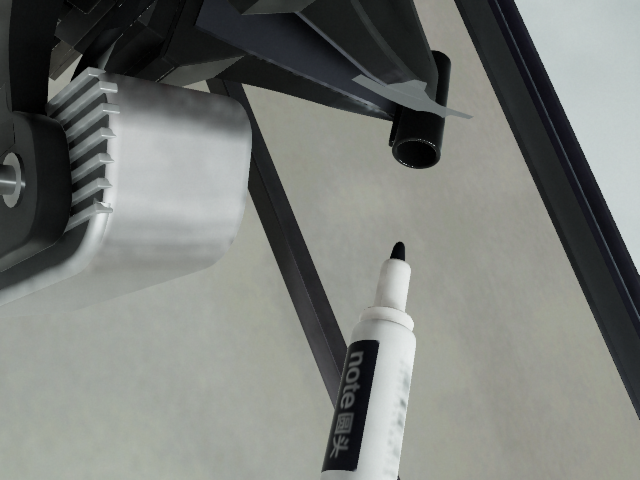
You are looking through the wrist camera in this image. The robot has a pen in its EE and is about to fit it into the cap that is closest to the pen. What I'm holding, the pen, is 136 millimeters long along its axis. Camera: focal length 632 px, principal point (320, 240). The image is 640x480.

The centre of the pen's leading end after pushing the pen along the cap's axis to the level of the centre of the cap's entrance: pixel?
(420, 136)

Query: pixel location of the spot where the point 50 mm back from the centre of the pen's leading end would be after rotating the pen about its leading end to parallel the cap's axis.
(363, 440)

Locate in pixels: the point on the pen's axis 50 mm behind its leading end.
(366, 433)

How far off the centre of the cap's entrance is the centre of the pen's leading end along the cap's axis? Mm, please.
34.5 mm

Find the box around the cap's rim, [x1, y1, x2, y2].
[395, 141, 436, 166]

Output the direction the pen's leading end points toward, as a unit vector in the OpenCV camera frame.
[0.21, -0.80, 0.57]

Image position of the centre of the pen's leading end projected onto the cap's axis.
(396, 257)

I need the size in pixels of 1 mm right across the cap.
3.5

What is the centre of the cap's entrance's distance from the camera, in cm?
18.7 cm

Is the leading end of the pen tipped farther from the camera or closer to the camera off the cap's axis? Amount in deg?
Farther, 6.5 degrees

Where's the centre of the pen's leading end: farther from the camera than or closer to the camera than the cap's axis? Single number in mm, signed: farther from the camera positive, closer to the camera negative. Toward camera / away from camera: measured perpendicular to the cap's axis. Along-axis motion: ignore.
-8.4

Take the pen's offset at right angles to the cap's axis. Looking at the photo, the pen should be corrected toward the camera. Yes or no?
No

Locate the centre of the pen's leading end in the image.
(400, 242)

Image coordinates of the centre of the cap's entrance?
(415, 154)

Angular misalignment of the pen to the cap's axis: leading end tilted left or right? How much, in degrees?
Left, 0.5 degrees

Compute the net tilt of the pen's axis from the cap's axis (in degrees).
6.5 degrees
